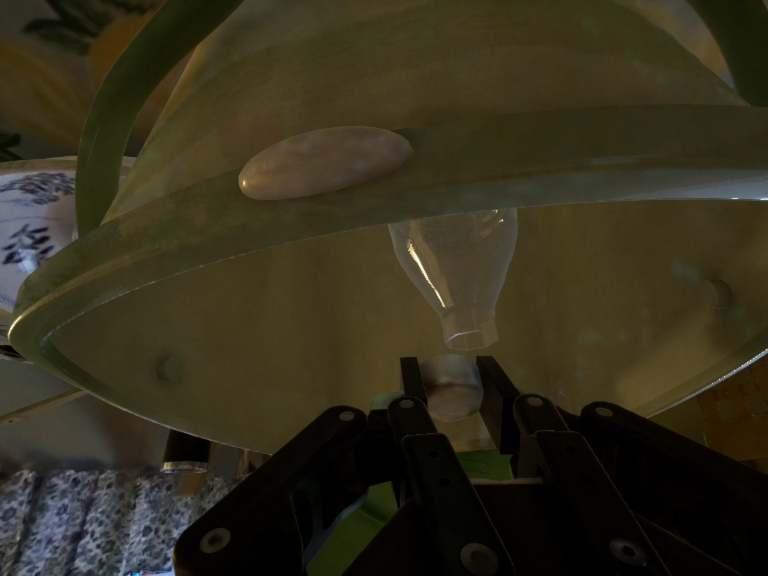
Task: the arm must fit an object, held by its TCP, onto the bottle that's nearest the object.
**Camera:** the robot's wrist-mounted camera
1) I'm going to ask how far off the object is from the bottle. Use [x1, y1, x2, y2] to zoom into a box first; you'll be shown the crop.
[360, 290, 520, 450]
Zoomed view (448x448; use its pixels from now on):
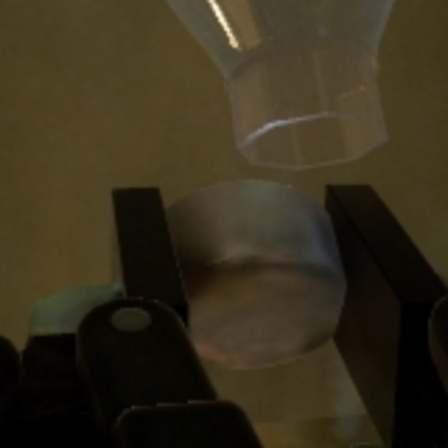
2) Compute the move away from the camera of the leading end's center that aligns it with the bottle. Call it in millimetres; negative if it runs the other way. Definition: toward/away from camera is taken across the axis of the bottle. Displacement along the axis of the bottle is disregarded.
-4.2
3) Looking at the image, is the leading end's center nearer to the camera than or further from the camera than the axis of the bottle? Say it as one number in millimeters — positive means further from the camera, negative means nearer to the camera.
4.2
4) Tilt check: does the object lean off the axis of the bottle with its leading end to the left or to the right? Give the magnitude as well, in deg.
Left, 3°
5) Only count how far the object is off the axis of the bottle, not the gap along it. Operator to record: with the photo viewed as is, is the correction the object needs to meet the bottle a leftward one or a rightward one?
Rightward
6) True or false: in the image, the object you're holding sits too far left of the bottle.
True
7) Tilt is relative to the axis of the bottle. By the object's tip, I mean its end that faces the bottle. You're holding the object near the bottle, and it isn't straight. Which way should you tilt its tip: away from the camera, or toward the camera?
toward
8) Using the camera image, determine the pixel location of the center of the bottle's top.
(311, 142)
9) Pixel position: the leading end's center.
(239, 237)
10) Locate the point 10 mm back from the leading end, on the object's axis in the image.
(249, 293)
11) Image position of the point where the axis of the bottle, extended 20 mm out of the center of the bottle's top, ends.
(333, 273)
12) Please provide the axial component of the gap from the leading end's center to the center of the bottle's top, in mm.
12.1 mm
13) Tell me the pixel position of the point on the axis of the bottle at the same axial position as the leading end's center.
(324, 220)
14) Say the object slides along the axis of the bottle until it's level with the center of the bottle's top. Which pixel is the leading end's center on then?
(230, 162)
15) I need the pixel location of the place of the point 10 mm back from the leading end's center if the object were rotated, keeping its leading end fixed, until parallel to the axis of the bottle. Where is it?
(247, 304)
